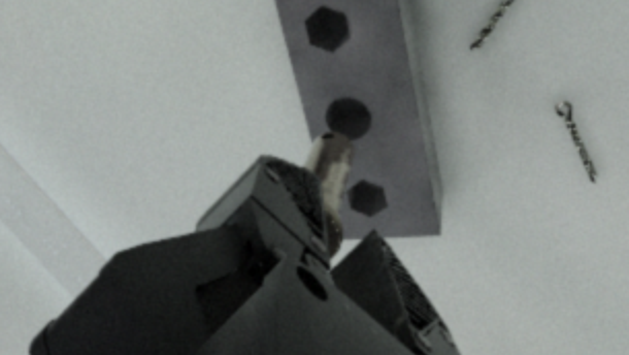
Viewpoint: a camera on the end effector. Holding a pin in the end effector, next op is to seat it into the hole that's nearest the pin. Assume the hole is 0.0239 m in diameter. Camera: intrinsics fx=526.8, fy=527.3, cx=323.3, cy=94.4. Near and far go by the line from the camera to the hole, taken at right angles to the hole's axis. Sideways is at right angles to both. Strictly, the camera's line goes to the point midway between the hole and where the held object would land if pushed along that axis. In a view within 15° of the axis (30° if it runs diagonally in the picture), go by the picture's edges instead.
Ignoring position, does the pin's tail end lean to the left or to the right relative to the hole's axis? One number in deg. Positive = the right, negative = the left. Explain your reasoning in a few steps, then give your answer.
Leading end at (333, 151)
20 mm back along its center line: (325, 172)
If it were straight, that would be at (323, 174)
The difference has a component of 1.5 px to the right
At about 2.42 px/mm, that's 1.5 / 2.42 = 0.6 mm
Its tail end leans asin(0.6 / 20) = 2° that way, so its leading end points to the left
Final answer: 2

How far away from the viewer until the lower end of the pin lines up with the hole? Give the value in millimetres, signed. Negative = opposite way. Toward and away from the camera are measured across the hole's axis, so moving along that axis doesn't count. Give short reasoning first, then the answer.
Leading end at (333, 151), hole at (348, 119)
Gap along the axis ≈ 37.2 mm
Pushed straight in, it lands at (348, 116)
Its miss has a component of 2.7 px toward the viewer
Scale that way ≈ 1.73 px/mm
Offset = 2.7 / 1.73 = 1.6 mm
Final answer: 1.6

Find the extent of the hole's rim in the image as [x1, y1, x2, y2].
[325, 97, 371, 139]

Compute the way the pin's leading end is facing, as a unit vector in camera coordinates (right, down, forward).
[0.18, -0.34, 0.92]
